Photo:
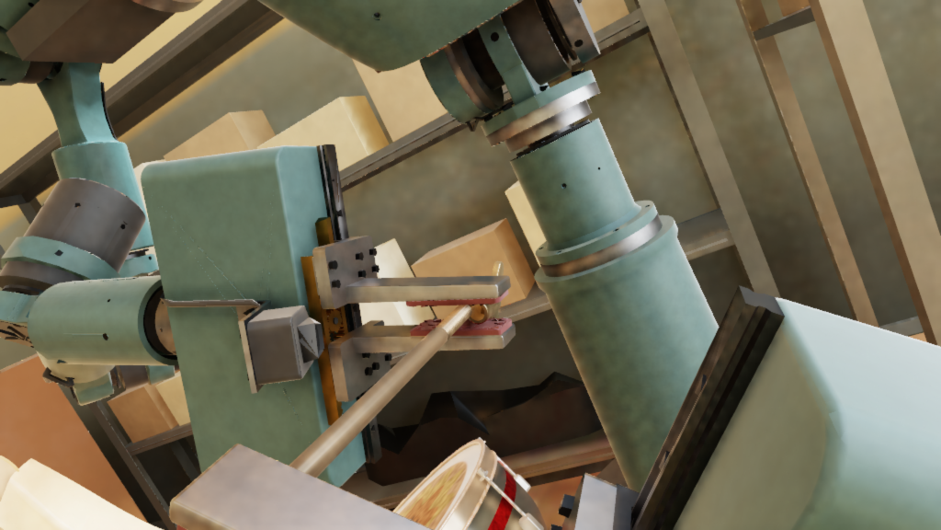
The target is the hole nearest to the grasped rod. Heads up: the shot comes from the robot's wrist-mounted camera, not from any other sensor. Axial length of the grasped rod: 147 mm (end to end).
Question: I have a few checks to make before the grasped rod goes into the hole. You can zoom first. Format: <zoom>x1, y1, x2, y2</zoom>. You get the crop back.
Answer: <zoom>410, 280, 510, 380</zoom>
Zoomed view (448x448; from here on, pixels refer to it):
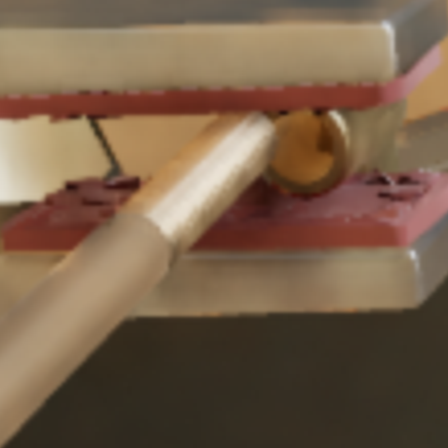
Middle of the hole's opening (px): (300, 147)
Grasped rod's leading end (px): (247, 135)
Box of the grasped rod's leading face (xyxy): [215, 102, 280, 168]
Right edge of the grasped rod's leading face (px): (281, 139)
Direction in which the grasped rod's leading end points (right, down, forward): [0.34, -0.28, 0.90]
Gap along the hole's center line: 0.0012 m
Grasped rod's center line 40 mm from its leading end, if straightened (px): (67, 275)
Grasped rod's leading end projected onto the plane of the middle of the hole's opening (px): (252, 132)
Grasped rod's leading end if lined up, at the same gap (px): (295, 151)

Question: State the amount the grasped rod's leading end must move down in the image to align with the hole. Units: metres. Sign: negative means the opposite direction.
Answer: 0.0010

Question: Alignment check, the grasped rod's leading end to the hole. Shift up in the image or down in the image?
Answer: Down

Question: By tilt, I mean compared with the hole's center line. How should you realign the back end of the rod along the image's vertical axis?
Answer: Tilt it up
